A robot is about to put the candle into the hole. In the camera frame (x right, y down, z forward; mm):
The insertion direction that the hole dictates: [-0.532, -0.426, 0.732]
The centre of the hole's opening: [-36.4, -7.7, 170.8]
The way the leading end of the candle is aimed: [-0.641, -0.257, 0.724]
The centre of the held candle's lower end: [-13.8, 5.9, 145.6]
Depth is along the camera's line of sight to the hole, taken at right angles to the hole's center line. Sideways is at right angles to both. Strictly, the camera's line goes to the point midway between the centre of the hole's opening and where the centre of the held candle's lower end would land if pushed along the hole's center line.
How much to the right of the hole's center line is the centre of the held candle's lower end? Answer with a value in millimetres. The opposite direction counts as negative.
4
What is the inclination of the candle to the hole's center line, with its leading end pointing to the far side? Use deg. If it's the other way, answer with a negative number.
2.4
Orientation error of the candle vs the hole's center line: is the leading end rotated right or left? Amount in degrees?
Left, 11.3 degrees
